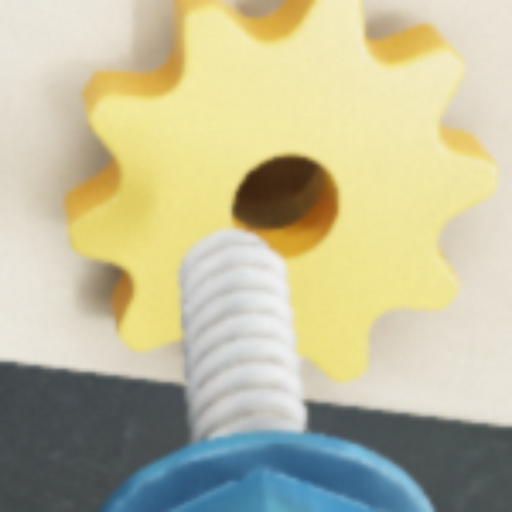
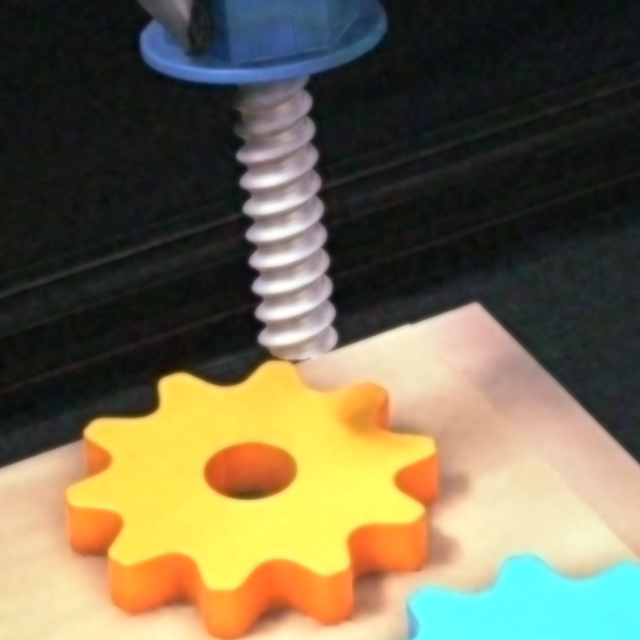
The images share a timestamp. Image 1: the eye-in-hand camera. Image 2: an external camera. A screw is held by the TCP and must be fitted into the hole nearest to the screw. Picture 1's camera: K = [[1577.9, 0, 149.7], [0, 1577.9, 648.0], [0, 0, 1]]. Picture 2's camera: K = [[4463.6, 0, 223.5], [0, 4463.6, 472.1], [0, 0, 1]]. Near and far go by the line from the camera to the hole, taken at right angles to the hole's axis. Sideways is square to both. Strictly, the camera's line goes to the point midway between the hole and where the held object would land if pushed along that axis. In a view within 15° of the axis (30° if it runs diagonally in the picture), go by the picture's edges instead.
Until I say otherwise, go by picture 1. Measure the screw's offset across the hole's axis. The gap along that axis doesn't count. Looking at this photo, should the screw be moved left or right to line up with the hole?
It should be moved right.

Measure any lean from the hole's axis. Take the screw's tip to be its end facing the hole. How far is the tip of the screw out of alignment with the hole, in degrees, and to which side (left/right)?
9 degrees, right

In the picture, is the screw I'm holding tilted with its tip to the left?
No

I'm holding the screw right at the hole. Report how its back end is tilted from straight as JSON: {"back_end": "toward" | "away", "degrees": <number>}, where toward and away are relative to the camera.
{"back_end": "away", "degrees": 9}

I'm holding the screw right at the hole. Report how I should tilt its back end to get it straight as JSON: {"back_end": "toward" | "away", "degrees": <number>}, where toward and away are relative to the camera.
{"back_end": "toward", "degrees": 9}

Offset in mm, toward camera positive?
4 mm

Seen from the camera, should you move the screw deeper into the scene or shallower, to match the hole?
Deeper
